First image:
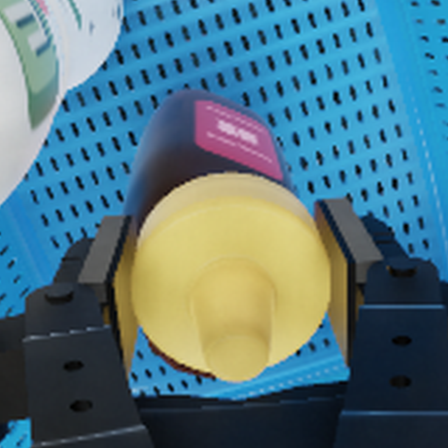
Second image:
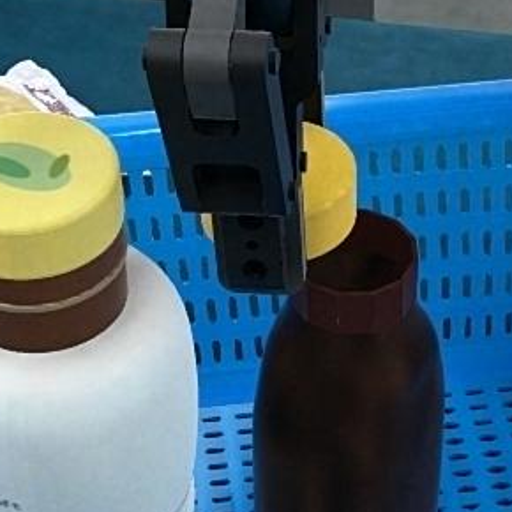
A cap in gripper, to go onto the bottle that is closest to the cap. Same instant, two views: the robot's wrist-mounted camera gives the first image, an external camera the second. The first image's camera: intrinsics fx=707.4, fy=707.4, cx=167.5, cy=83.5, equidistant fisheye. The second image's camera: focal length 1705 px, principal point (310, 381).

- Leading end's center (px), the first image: (229, 259)
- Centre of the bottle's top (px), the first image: (213, 320)
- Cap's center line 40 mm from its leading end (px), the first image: (237, 359)
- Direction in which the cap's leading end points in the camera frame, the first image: [0.04, -0.20, 0.98]
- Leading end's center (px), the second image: (278, 213)
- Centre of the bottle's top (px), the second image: (352, 251)
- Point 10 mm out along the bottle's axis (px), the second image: (353, 222)
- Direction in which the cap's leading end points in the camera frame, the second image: [0.02, 0.70, 0.72]
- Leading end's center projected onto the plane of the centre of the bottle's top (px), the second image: (279, 234)
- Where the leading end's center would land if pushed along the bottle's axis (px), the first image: (227, 245)
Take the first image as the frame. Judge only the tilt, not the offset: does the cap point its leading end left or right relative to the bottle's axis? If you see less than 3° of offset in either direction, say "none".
none
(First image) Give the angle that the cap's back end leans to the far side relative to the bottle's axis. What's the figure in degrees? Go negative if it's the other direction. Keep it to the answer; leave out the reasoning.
-1
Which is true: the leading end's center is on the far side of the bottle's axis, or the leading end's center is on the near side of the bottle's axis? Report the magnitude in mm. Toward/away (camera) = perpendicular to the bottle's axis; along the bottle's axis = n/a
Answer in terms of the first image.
Near side, 20 mm
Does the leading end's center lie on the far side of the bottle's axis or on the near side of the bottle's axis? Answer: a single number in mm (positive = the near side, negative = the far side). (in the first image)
20
